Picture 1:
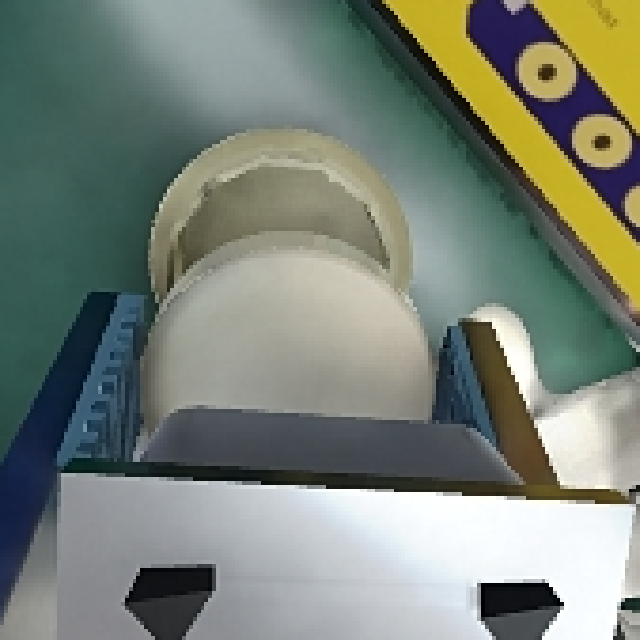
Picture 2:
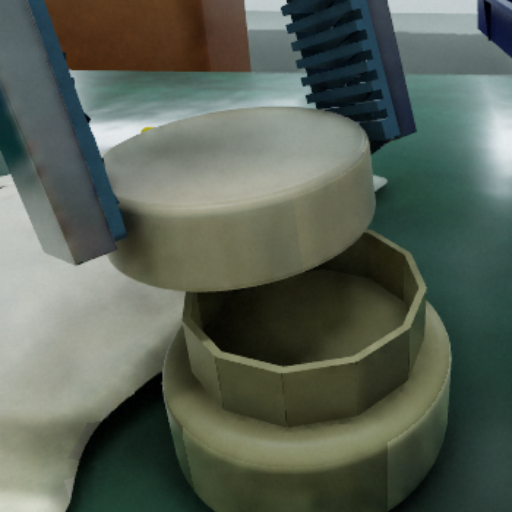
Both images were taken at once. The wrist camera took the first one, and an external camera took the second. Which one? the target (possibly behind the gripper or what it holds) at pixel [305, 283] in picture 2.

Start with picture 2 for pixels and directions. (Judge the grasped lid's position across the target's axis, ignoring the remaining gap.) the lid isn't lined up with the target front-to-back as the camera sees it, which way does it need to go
forward, toward the camera
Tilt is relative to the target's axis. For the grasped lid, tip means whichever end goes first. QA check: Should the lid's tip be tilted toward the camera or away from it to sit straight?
The tip should be tilted 3° away from the camera.
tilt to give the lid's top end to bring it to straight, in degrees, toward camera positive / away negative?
+3°
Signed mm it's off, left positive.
10 mm
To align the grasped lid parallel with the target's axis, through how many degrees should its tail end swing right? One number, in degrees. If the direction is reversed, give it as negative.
3
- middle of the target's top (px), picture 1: (282, 275)
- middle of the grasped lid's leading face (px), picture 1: (288, 364)
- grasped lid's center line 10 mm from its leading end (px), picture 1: (288, 383)
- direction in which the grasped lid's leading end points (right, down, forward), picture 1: [-0.07, -0.31, 0.95]
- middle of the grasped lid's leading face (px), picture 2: (246, 218)
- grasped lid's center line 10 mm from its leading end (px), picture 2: (238, 172)
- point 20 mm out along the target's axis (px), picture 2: (300, 191)
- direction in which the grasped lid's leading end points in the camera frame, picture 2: [0.06, 0.91, 0.41]
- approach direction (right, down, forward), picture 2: [-0.01, 0.89, 0.45]
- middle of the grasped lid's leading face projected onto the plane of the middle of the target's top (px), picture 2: (249, 254)
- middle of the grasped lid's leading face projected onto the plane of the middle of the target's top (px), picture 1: (288, 352)
